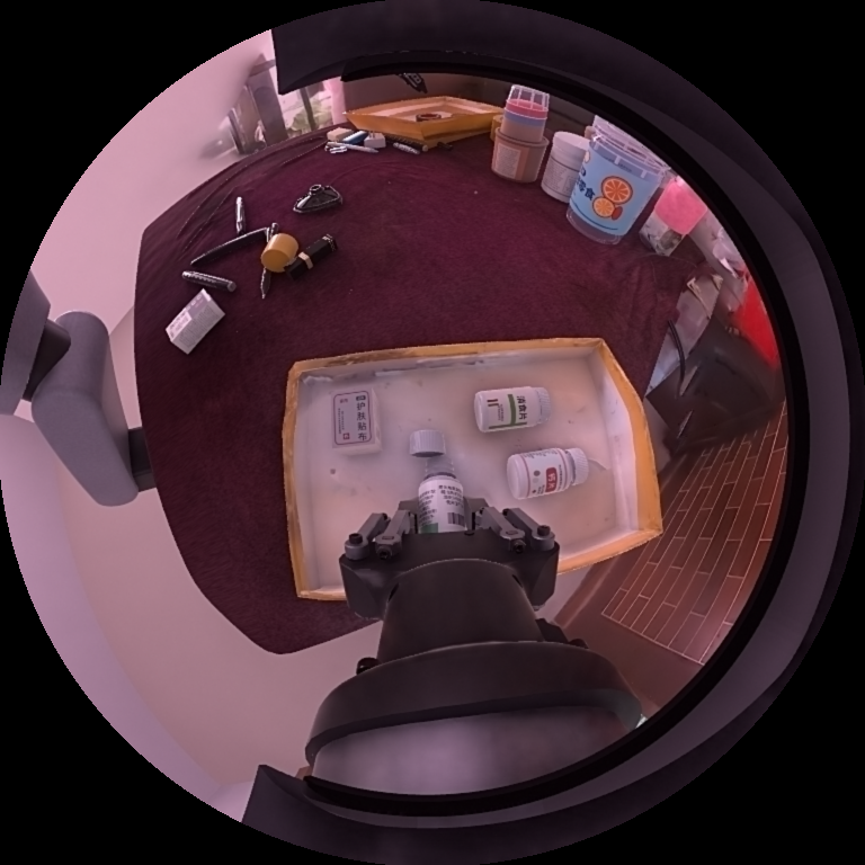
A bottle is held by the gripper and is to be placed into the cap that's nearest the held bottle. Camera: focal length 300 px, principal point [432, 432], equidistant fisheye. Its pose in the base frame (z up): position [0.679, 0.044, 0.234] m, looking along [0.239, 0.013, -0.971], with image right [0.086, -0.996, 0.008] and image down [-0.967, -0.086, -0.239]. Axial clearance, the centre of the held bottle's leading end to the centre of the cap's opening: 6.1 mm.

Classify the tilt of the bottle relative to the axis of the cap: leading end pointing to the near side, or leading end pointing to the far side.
Far side
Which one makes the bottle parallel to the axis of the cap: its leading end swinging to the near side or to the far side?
Near side
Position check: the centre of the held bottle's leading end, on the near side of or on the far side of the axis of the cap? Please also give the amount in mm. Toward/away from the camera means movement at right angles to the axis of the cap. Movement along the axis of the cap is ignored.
Hard to tell from this view: somewhere between 4.0 mm to the near side and 18.0 mm to the far side. A closer look or another angle would help.
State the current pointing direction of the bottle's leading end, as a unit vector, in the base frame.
[0.91, 0.11, -0.40]
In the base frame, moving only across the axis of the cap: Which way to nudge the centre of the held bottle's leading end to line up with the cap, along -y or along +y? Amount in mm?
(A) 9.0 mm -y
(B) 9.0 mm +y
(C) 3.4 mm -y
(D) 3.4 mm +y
B
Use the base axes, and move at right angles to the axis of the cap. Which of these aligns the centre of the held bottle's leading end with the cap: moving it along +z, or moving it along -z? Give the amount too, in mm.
Hard to tell from this view: somewhere between 9.0 mm -z and 13.0 mm +z. A closer look or another angle would help.
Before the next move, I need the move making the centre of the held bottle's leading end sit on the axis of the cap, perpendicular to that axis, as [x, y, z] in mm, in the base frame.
[-1.1, 9.0, 5.5]
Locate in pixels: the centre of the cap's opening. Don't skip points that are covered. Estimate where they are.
[427, 454]
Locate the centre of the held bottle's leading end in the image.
[439, 462]
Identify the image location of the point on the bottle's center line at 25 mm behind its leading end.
[440, 490]
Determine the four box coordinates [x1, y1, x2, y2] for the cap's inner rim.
[411, 451, 443, 457]
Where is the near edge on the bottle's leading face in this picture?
[439, 455]
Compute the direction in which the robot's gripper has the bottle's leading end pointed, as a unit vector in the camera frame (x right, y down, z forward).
[-0.03, -0.79, 0.61]
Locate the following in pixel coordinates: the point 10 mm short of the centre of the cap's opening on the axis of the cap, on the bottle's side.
[428, 467]
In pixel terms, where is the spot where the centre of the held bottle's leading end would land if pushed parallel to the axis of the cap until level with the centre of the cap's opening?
[438, 455]
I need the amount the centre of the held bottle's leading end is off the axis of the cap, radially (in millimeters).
10.6
